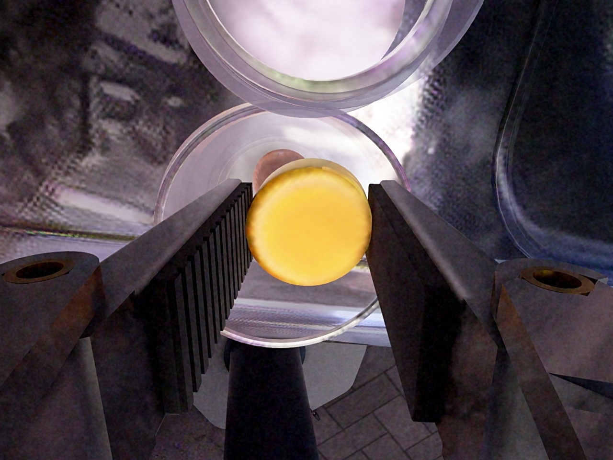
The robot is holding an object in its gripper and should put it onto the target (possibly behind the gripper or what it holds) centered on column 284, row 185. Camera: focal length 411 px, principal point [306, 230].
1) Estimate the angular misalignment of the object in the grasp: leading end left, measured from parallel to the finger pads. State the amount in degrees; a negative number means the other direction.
1

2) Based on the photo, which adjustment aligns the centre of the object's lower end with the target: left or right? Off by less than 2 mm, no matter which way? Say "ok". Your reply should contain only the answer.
Left

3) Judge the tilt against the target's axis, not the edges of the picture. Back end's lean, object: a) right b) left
b

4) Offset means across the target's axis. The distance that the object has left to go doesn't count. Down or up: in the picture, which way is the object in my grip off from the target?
up

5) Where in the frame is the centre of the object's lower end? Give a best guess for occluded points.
[309, 214]

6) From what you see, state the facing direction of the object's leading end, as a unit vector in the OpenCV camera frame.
[0.01, -0.34, 0.94]

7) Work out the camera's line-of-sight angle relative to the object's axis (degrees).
18

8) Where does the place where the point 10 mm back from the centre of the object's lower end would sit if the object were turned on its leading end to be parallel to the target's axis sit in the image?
[315, 226]

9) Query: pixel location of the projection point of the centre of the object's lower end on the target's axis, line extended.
[297, 224]

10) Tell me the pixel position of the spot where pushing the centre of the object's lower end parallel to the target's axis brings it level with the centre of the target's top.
[293, 177]
